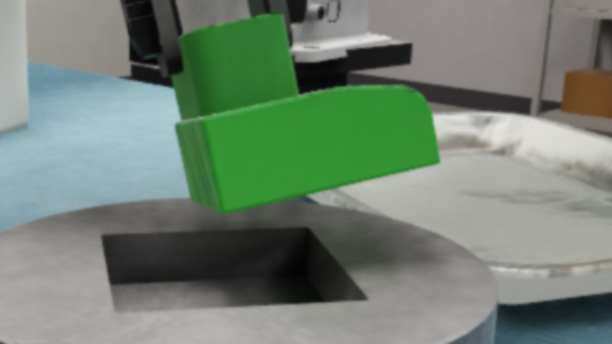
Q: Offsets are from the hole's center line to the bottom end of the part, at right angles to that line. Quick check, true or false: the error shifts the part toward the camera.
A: False
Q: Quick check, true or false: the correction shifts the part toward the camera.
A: True
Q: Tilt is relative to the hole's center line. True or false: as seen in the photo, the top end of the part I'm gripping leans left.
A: True
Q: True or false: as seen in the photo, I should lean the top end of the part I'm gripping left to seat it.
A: False
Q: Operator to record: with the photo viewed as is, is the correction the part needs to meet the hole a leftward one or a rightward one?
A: Leftward
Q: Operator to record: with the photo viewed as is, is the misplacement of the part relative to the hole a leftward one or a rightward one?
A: Rightward
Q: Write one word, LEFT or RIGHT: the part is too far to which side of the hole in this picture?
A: RIGHT
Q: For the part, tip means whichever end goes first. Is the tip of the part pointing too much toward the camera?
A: Yes
